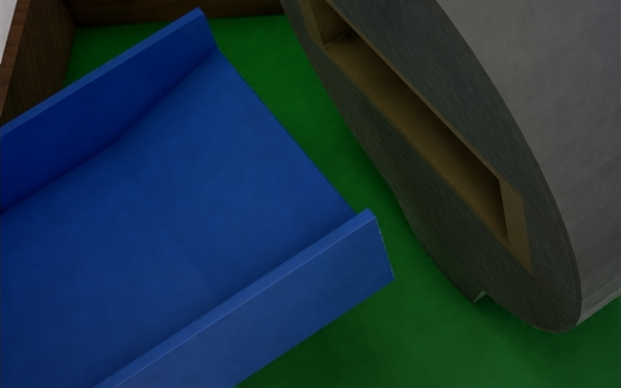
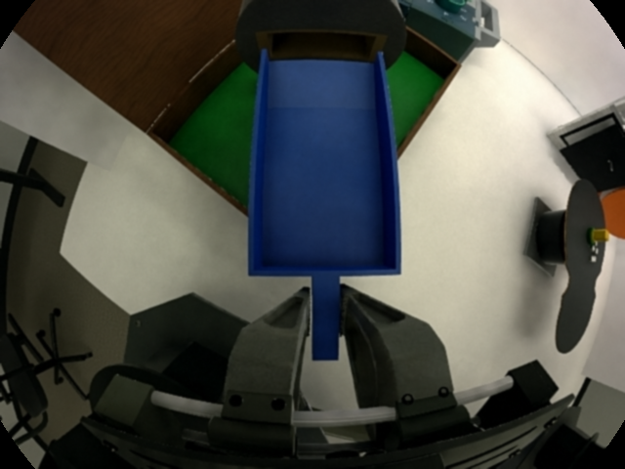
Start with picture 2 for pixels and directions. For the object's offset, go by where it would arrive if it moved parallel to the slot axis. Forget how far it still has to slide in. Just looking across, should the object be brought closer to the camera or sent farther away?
farther away
